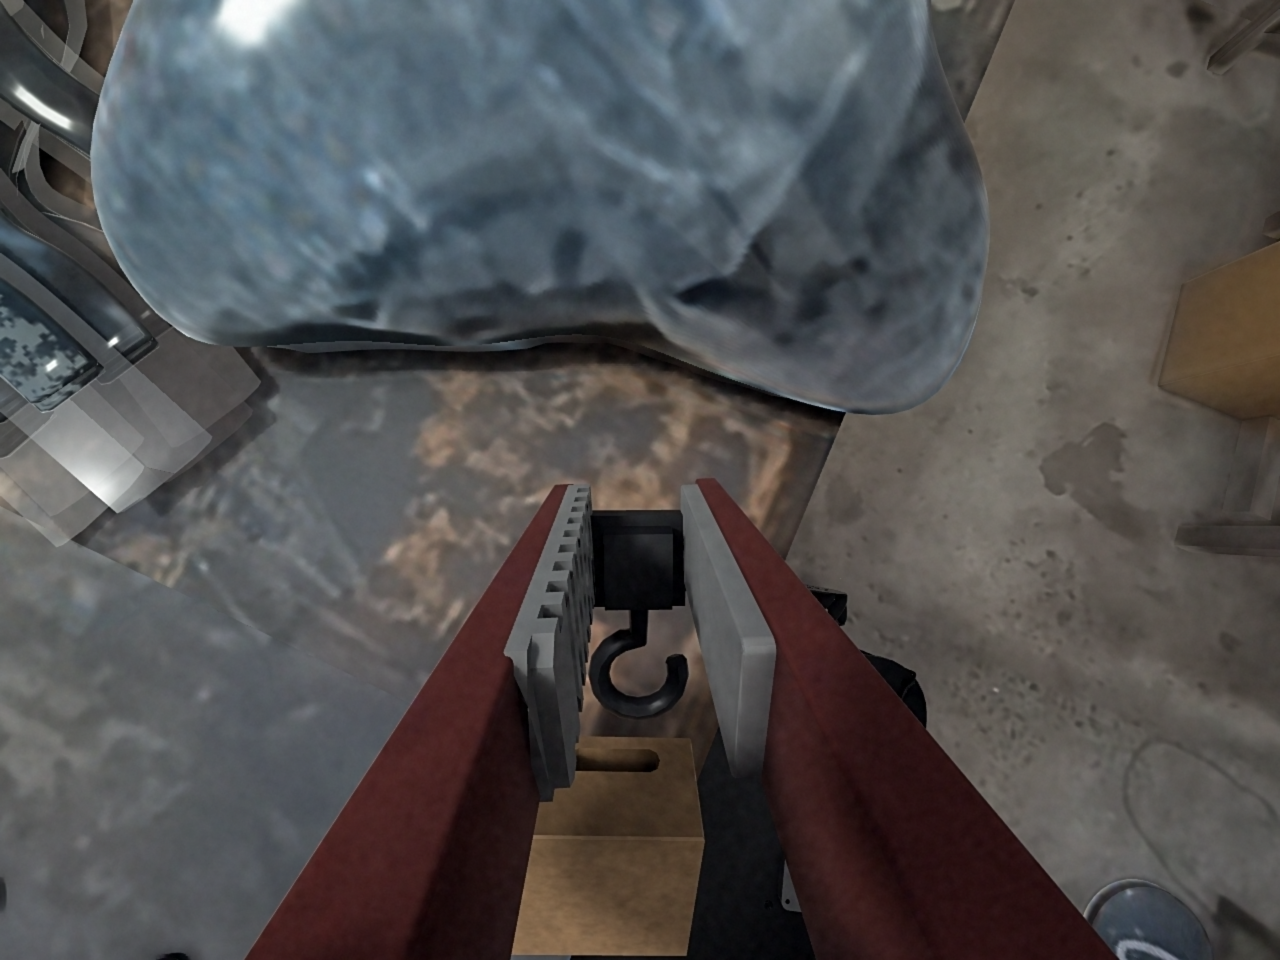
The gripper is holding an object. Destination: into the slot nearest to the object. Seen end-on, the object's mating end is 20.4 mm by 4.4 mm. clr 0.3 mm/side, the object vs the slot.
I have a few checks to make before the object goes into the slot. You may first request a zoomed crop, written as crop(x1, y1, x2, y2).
crop(380, 470, 860, 950)
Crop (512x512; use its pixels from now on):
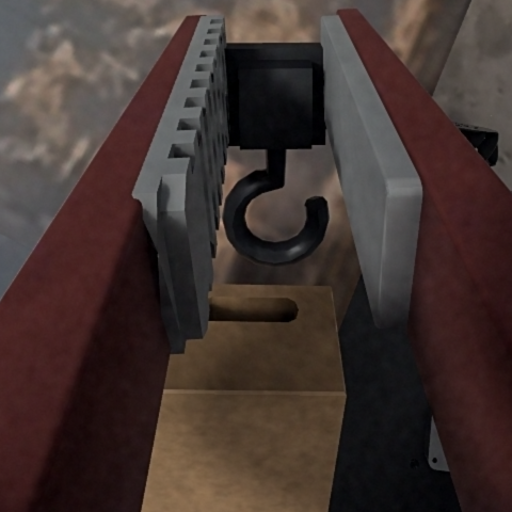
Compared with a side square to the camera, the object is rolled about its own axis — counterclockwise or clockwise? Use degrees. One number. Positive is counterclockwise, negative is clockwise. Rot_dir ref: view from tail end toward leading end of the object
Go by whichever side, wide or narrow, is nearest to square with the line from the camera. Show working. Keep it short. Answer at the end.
Across its leading end, its midline runs from [250, 264] to [301, 263]
Square to the camera, that would run from [250, 264] to [301, 264]
So it's rolled about 1° counterclockwise
Answer: 1
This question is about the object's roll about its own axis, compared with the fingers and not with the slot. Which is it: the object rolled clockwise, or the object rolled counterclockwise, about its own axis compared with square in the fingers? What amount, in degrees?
Clockwise, 1°
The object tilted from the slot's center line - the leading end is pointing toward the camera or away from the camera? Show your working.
If it were straight, the object would be seen about 38° from end-on
It's seen about 48° from end-on
Its tail end leans 48 - 38 = 10° away from the camera, so its leading end points toward the camera
Answer: Toward
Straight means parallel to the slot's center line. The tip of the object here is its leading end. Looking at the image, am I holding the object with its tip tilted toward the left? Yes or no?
No
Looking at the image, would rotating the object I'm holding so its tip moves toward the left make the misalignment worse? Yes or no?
No
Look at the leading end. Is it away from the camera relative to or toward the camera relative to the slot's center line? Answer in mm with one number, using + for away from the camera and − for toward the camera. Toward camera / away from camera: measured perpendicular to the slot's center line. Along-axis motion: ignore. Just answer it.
-2.9
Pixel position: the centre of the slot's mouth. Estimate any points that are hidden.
[249, 309]
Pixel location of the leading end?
[275, 264]
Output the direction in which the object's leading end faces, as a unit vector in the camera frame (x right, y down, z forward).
[0.00, 0.99, 0.17]
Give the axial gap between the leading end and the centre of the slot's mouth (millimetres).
17.3 mm
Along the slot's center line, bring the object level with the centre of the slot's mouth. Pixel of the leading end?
[272, 324]
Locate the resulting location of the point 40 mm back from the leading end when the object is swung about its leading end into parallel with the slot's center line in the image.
[285, 82]
